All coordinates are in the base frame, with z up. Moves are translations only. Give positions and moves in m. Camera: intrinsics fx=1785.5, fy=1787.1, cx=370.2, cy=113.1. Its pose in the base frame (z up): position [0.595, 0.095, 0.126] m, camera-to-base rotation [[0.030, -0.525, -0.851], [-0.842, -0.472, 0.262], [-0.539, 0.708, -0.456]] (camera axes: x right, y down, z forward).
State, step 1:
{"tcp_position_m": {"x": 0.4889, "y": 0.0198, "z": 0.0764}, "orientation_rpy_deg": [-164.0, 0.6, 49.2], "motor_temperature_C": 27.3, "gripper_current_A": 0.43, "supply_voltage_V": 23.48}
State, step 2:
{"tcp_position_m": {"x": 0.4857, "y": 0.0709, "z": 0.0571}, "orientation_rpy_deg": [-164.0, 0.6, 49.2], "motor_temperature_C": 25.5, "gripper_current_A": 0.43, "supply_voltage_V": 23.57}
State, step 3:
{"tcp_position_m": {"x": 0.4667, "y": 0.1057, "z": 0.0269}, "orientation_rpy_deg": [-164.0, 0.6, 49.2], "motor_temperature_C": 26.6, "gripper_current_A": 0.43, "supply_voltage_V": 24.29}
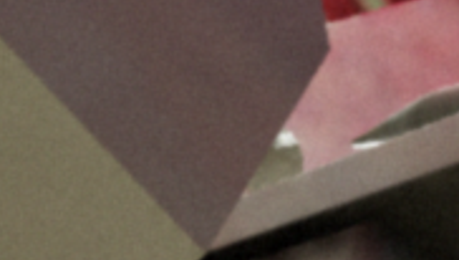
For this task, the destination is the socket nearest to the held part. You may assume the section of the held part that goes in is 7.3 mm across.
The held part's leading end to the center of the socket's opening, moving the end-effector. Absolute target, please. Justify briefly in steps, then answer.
Now at {"x": 0.4667, "y": 0.1057, "z": 0.0269}
Move by {"x": -0.0093, "y": 0.0099, "z": 0.0027}
x: 0.4667 - 0.0093 = 0.4574
y: 0.1057 + 0.0099 = 0.1156
z: 0.0269 + 0.0027 = 0.0296
=> {"x": 0.4574, "y": 0.1156, "z": 0.0296}
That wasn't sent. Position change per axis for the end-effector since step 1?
{"x": -0.0222, "y": 0.0859, "z": -0.0495}
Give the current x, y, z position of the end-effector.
{"x": 0.4667, "y": 0.1057, "z": 0.0269}
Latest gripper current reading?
0.43 A
